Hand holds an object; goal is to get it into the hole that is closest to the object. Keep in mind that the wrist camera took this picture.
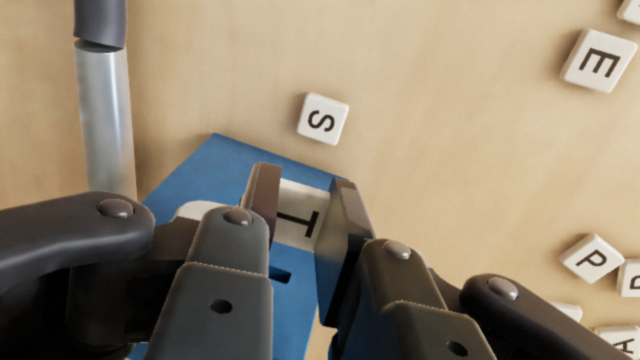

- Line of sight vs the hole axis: 48°

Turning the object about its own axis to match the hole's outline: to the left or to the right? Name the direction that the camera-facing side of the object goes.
Left

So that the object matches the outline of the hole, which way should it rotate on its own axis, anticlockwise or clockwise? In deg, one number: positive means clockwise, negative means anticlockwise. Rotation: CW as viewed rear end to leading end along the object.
5
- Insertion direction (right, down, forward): [-0.28, 0.82, 0.49]
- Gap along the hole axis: 16 mm
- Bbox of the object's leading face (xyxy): [255, 228, 319, 255]
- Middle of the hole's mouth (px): (259, 267)
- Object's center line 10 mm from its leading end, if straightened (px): (296, 214)
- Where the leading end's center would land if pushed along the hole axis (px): (274, 281)
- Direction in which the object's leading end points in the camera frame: [-0.27, 0.83, 0.49]

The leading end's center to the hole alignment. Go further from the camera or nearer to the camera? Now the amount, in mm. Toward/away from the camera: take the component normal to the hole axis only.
4 mm further

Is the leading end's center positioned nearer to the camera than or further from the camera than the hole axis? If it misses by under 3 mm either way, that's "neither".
Nearer
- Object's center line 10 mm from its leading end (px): (296, 214)

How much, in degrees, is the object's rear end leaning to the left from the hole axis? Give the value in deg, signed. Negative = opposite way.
1

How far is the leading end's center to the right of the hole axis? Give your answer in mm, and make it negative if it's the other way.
6

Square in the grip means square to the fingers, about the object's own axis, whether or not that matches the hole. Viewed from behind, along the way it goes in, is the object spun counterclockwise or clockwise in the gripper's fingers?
clockwise

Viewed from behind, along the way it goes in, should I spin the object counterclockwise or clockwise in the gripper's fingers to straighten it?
counterclockwise
